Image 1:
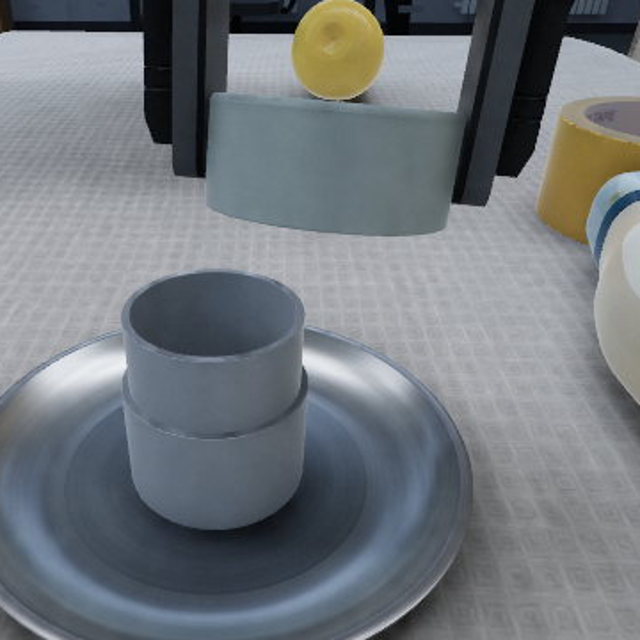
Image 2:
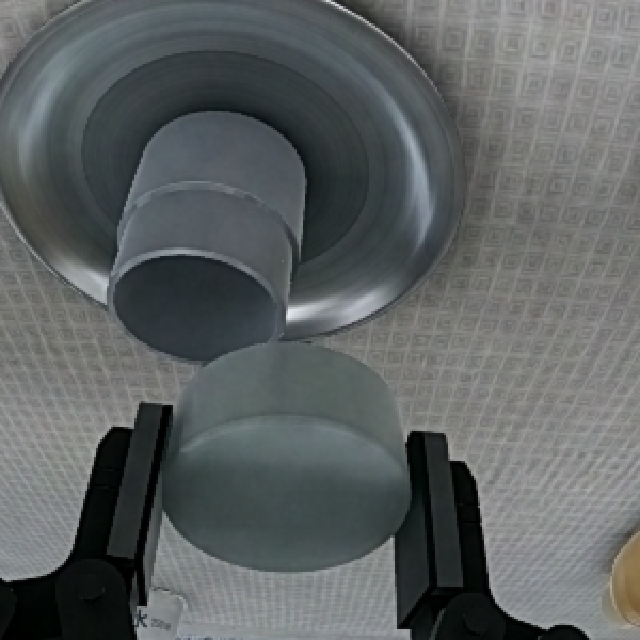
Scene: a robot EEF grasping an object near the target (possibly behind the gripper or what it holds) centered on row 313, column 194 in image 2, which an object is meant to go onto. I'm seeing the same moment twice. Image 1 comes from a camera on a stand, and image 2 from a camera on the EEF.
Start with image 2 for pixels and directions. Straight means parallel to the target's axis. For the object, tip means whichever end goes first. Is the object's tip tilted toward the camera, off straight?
No.
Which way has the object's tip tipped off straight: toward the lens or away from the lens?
Away from the lens, by 14°.
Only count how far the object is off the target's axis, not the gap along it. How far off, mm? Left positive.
-25.5 mm
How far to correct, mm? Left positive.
25.5 mm
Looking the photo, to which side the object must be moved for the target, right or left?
Left
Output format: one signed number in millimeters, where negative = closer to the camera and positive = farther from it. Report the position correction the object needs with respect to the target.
-1.6
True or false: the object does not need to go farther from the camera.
True
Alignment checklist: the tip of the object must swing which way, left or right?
right
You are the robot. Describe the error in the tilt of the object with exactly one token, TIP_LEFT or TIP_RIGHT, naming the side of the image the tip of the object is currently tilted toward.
TIP_LEFT
